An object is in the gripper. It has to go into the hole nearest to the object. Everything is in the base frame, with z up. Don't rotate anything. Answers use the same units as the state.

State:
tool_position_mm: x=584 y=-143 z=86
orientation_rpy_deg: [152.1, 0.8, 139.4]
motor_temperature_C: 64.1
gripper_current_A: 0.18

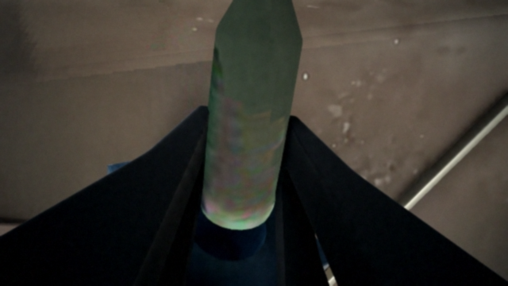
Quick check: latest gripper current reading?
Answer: 0.18 A
